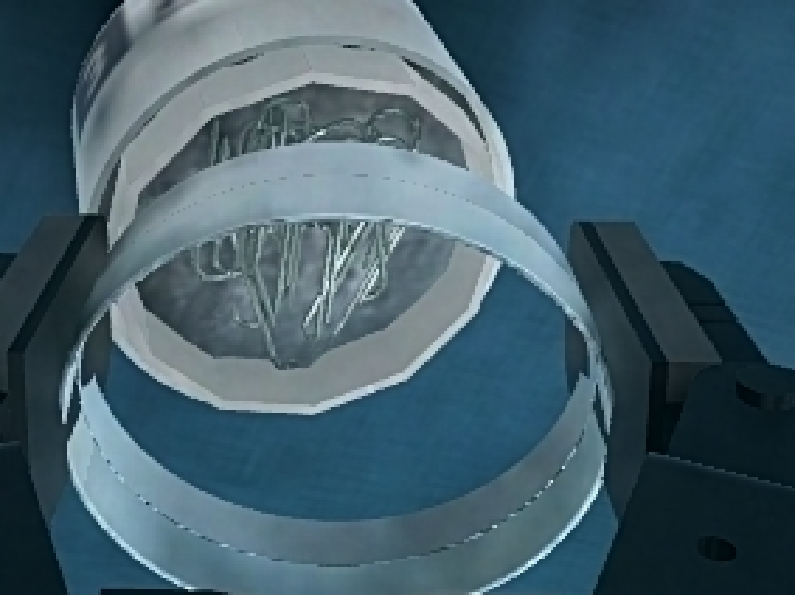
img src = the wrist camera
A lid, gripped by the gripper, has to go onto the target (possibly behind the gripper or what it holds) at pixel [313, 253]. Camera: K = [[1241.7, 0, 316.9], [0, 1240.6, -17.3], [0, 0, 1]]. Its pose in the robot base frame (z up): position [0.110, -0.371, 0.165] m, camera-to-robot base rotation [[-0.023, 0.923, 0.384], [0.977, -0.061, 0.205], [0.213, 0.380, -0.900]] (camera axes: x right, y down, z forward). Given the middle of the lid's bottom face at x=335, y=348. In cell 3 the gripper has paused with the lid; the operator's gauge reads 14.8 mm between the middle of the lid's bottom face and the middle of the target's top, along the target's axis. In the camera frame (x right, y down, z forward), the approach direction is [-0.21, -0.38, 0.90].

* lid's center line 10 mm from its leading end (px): x=335, y=415
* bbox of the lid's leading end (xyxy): [88, 141, 585, 521]
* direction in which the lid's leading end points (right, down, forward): [0.02, -0.45, 0.89]
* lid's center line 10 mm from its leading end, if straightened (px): x=356, y=408
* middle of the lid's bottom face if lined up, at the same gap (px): x=341, y=328
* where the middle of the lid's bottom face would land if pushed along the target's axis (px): x=309, y=272

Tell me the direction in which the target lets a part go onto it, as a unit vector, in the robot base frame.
[0.00, 0.00, -1.00]

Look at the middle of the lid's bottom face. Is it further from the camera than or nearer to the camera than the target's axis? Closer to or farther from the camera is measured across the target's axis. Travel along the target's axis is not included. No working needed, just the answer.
further

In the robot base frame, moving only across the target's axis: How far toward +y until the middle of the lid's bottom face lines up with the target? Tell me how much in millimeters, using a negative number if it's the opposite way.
0.6

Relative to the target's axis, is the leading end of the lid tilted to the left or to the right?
right

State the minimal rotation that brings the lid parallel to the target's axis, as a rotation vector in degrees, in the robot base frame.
[-13, -4, 0]
